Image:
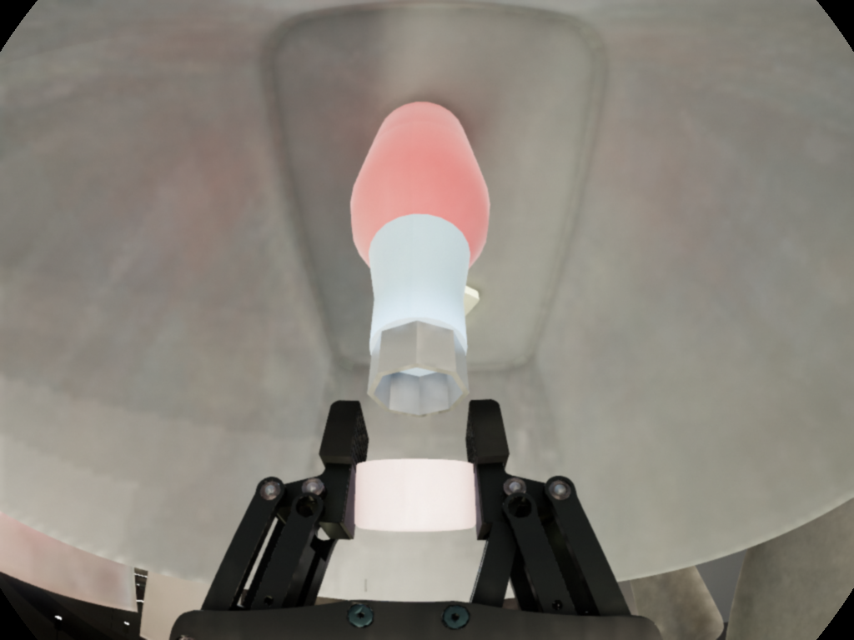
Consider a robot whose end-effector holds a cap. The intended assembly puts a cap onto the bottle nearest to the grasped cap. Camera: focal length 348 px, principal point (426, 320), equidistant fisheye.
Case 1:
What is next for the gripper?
Swing the cap's rear end 12° towards the camera, pivoting on its leading end. Move the cap 14.4 mm towards the camera. Then push it straight on.
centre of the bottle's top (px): (418, 393)
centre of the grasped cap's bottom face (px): (415, 467)
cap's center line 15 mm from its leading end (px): (415, 525)
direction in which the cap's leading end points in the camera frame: [-0.01, -0.85, 0.53]
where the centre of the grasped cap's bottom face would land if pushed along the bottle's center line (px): (415, 420)
